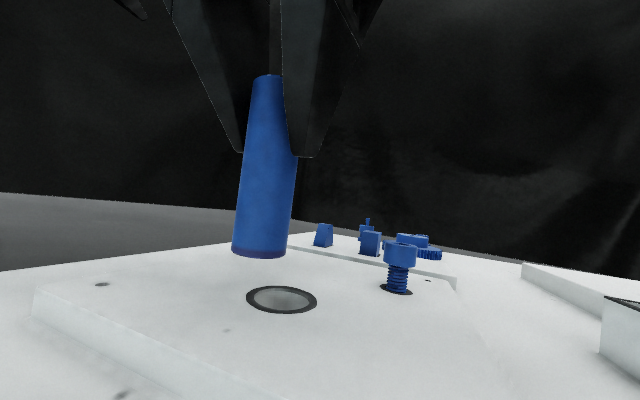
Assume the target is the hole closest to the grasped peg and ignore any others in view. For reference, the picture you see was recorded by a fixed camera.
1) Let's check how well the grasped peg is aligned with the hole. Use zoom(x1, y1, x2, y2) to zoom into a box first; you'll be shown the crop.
zoom(40, 0, 410, 370)
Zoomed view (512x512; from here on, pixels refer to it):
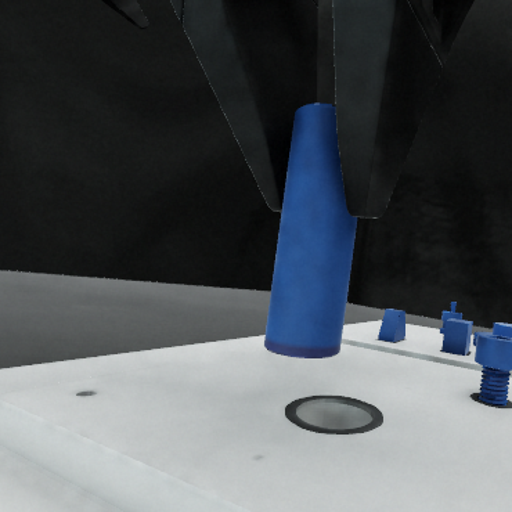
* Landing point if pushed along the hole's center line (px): [294, 412]
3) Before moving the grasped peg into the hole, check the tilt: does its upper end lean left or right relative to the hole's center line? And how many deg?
Right, 0.1°
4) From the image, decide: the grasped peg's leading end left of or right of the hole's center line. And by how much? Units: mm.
Left, 8.8 mm
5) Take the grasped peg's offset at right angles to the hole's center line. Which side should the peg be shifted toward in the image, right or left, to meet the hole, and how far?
Right, 8.8 mm
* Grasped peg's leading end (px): [302, 349]
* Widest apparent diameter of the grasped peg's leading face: 77 px
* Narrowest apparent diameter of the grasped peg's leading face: 16 px
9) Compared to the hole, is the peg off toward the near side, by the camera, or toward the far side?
Toward the near side, 1.4 mm.
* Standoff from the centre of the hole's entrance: 13.4 mm
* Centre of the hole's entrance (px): [335, 412]
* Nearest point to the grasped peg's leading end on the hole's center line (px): [343, 352]
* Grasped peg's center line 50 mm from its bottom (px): [333, 122]
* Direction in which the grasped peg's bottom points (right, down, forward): [-0.13, 0.99, -0.02]
